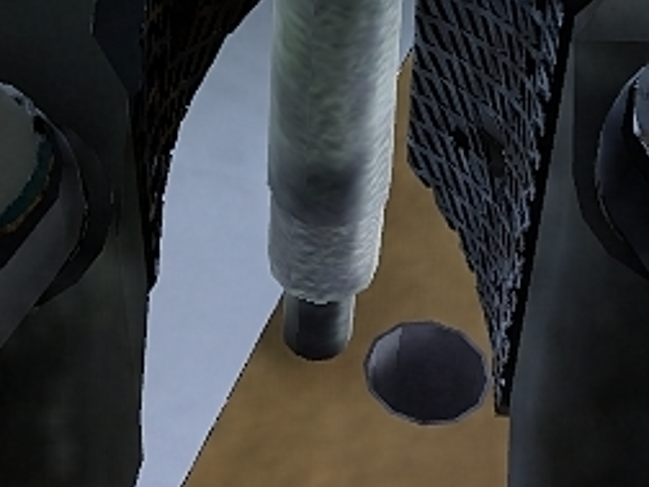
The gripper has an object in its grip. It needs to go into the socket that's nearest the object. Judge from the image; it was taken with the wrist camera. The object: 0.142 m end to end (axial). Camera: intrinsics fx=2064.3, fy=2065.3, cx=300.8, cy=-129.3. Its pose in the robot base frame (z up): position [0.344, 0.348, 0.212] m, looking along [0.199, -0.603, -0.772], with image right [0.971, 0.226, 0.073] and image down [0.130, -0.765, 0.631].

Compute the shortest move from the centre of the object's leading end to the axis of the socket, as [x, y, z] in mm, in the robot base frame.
[9.4, 1.6, 3.0]
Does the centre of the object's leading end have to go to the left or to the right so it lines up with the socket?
right
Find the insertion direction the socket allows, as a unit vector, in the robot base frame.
[0.16, -0.99, 0.00]
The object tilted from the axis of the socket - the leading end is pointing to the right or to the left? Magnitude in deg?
right, 1°
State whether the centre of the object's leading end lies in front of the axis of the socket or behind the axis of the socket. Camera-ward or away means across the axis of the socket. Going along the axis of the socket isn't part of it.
behind
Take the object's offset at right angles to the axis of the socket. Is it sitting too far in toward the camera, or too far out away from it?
Too far out away from it
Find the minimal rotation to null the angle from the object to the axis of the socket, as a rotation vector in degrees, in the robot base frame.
[-3, -1, -1]
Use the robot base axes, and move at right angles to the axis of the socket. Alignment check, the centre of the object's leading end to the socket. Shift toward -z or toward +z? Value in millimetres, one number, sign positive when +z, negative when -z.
3
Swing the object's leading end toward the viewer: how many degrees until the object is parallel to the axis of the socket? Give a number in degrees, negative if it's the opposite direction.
3
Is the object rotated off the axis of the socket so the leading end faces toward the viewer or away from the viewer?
away
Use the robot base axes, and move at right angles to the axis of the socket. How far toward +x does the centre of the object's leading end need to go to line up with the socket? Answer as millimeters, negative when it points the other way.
9
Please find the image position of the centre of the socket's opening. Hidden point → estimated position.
(427, 372)
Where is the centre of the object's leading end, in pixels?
(316, 332)
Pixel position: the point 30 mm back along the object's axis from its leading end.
(335, 101)
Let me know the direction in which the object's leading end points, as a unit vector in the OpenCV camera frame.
[-0.04, 0.74, 0.67]
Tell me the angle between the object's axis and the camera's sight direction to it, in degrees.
35°
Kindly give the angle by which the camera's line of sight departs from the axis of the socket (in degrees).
38°
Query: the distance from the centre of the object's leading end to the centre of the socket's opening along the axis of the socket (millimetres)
2 mm
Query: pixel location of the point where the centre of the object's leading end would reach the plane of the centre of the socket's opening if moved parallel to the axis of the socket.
(315, 346)
